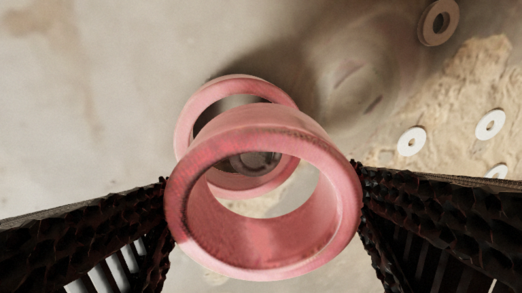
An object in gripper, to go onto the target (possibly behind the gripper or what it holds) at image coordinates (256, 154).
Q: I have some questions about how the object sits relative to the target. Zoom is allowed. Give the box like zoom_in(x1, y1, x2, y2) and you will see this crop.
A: zoom_in(170, 40, 420, 290)
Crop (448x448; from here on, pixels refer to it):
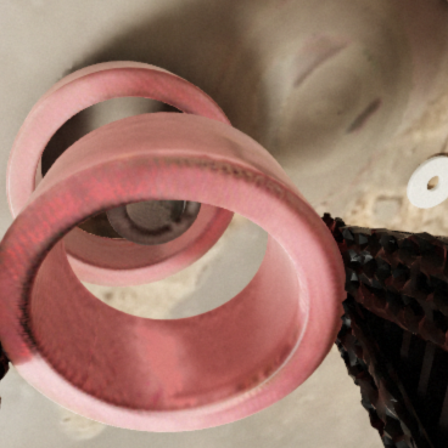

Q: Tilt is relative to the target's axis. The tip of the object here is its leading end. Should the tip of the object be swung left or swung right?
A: It should be swung left.

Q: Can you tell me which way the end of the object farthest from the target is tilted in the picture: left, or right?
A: Left

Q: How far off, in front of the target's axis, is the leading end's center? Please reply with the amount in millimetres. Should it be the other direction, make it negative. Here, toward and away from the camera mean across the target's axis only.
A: -5.4

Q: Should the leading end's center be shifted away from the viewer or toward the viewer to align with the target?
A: Toward
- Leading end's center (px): (165, 241)
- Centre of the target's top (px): (155, 204)
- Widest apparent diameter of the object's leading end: 266 px
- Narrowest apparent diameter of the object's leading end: 226 px
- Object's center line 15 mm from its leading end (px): (166, 277)
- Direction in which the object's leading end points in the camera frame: [-0.01, -0.43, 0.90]
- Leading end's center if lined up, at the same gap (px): (163, 223)
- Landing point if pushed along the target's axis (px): (157, 221)
